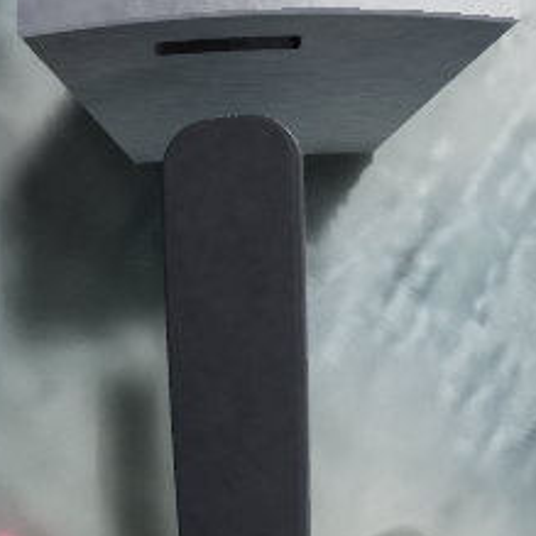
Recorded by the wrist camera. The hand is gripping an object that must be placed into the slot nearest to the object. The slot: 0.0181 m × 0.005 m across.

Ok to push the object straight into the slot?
Not yet. Roll the object 19° clockwise, as seen from its back end. Then guide it straight in.
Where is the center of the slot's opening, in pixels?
(227,44)
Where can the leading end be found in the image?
(230,118)
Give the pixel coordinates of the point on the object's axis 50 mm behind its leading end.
(242,523)
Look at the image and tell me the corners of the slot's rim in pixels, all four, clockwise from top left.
(150,43), (303,35), (299,48), (155,56)
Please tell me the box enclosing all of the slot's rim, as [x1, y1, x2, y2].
[150, 35, 303, 56]
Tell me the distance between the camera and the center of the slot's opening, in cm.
8.5 cm
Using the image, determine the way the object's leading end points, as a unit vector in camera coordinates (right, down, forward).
[-0.02, -0.99, -0.17]
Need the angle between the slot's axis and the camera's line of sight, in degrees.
70°
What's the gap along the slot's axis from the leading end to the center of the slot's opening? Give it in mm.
9.7 mm
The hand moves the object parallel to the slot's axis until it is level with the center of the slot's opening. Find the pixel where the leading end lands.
(227,43)
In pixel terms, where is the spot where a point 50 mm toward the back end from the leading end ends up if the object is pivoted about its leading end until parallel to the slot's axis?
(253,523)
